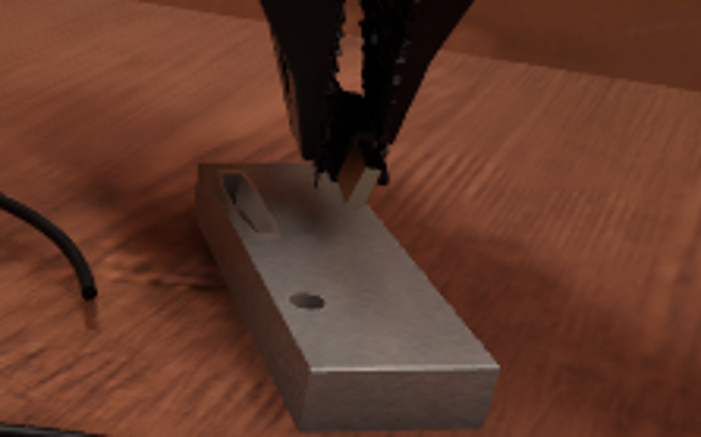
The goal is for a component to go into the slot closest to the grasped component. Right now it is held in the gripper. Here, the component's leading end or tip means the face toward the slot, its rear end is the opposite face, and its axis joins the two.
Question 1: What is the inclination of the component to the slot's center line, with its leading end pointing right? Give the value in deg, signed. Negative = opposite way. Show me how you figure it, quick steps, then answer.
Leading end at [333, 160]
10 mm back along its center line: [349, 128]
If it were straight, that would be at [340, 122]
The difference has a component of 9.2 px right
At about 3.92 px/mm, that's 9.2 / 3.92 = 2.3 mm
Its rear end leans asin(2.3 / 10) = 13° that way, so its leading end points left
Answer: -13
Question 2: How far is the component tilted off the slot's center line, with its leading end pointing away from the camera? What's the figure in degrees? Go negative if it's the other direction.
14
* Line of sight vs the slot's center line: 69 deg
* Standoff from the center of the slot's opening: 13.7 mm
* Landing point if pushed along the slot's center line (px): [324, 209]
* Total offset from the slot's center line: 21.0 mm
